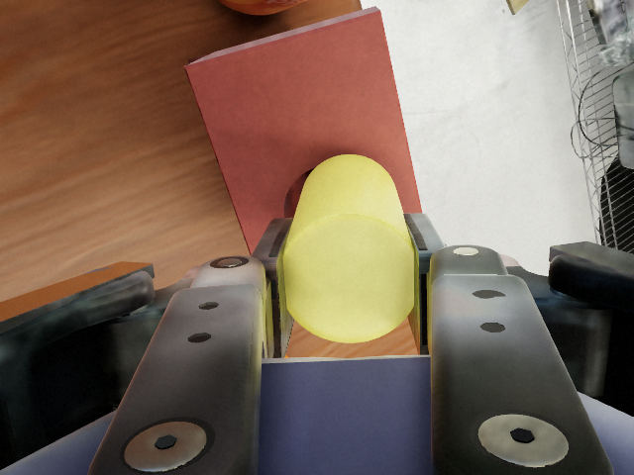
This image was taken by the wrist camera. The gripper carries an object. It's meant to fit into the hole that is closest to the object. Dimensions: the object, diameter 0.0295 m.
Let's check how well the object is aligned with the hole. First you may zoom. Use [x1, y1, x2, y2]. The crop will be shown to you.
[150, 50, 480, 380]
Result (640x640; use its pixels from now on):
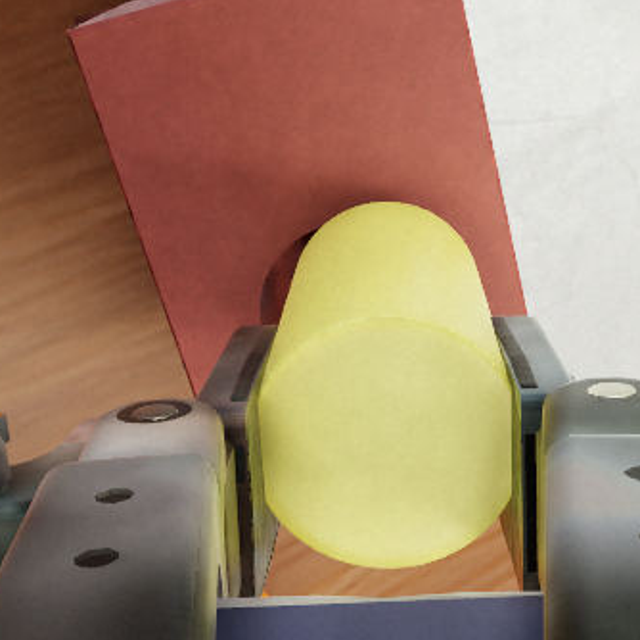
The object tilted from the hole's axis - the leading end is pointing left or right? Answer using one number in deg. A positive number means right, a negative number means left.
0
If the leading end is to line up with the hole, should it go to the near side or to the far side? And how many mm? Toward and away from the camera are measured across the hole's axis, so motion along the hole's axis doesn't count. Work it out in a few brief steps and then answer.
Leading end at (385, 293), hole at (353, 313)
Gap along the axis ≈ 3.9 mm
Pushed straight in, it lands at (386, 285)
Its miss has a component of 30.4 px to the near side
Scale that way ≈ 5.73 px/mm
Offset = 30.4 / 5.73 = 5.3 mm
Answer: far side, 5.3 mm
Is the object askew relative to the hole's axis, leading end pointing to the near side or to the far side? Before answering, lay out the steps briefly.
If it were straight, the object would be seen about 21° from end-on
It's seen about 16° from end-on
Its rear end leans 21 - 16 = 5° to the near side, so its leading end points to the far side
Answer: far side
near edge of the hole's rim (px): (358, 222)
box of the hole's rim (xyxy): [259, 222, 448, 398]
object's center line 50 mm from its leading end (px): (385, 415)
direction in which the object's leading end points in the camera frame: [0.06, -0.34, 0.94]
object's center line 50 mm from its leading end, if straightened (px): (382, 446)
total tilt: 5°
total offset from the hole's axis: 7.3 mm
